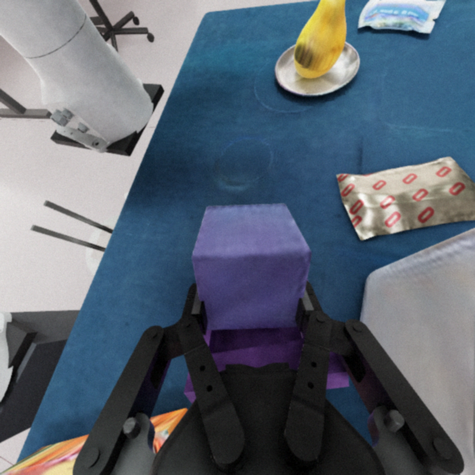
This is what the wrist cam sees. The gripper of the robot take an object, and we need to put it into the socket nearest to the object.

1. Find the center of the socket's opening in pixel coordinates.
(251, 307)
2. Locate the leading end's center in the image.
(248, 292)
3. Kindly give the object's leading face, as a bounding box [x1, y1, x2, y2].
[204, 265, 297, 331]
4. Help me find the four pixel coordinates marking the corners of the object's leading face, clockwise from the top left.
(213, 267), (279, 265), (297, 328), (204, 331)
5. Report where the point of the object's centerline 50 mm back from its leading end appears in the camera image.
(247, 247)
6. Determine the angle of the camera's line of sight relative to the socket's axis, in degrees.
45 deg
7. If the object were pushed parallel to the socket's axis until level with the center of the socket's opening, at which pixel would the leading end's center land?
(251, 303)
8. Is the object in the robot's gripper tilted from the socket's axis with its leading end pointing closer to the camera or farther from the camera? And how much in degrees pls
Farther, 8 deg
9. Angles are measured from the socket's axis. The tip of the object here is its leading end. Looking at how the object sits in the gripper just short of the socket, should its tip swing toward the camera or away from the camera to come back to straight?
Its tip should swing 8° toward the camera.
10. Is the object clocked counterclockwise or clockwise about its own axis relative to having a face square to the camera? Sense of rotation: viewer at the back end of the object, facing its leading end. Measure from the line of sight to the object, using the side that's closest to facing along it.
Counterclockwise
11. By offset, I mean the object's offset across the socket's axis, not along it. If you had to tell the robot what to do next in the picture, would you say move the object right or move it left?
I'd say move it left.
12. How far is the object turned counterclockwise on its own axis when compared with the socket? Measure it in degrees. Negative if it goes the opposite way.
1
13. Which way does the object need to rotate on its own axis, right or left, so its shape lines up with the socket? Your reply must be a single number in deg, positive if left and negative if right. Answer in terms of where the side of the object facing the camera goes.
1
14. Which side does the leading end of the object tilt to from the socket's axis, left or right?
Left
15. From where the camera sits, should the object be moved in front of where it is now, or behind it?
in front
